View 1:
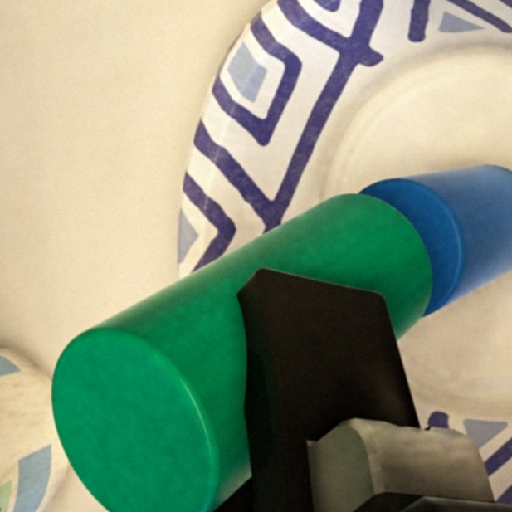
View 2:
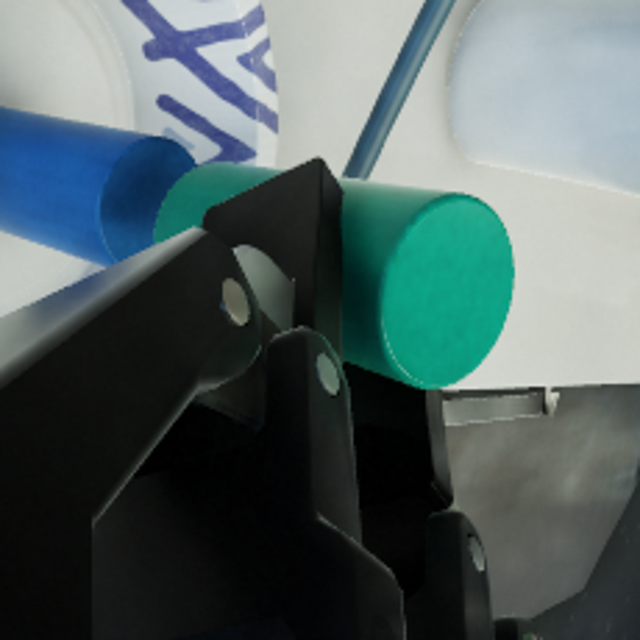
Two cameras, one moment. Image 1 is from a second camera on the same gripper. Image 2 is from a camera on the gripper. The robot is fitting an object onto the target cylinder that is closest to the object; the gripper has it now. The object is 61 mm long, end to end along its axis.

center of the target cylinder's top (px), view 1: (395, 249)
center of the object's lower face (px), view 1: (365, 264)
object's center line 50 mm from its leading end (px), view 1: (183, 395)
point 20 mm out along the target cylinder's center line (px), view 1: (350, 263)
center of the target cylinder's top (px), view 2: (155, 208)
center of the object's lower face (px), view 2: (215, 235)
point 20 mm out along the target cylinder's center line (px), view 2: (226, 226)
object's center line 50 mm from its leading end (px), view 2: (399, 280)
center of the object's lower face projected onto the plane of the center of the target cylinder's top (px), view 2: (153, 218)
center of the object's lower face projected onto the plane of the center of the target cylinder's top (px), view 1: (404, 252)

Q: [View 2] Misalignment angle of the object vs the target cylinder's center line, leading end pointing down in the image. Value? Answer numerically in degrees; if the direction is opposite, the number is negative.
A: +1

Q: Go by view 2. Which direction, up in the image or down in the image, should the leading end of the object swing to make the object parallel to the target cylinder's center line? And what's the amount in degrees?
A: up, 1°

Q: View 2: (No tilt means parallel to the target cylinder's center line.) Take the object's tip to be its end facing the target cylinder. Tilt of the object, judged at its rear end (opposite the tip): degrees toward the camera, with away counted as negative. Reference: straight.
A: 13°

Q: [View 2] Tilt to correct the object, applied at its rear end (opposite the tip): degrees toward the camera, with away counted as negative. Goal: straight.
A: -13°

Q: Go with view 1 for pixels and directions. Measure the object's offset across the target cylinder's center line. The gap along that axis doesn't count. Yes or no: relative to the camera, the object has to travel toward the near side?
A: No

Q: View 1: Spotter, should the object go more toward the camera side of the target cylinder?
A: No
